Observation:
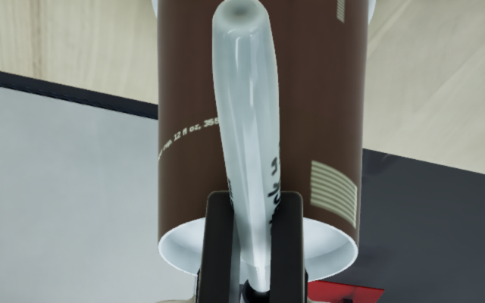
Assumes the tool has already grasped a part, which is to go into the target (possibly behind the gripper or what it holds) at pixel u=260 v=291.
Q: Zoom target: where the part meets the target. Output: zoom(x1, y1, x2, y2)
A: zoom(200, 203, 300, 303)
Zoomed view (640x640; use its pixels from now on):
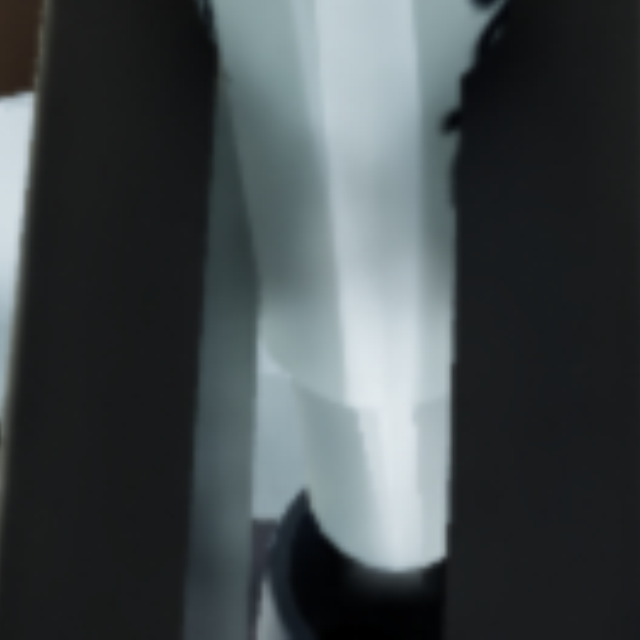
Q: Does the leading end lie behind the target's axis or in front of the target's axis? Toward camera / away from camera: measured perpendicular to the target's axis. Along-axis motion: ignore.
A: Behind
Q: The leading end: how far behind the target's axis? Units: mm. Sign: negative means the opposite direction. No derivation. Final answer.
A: 1.6
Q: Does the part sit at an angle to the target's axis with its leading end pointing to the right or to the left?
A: Right
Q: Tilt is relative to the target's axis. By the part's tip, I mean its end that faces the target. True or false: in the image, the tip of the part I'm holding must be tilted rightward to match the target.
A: False
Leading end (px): [398, 480]
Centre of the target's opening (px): [389, 568]
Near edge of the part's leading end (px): [379, 568]
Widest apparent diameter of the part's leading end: 183 px
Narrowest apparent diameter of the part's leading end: 175 px
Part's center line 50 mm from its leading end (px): [361, 39]
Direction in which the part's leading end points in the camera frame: [0.06, 0.52, 0.85]
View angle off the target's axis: 18°
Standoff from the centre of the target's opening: 8.9 mm
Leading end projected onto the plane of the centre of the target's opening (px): [386, 536]
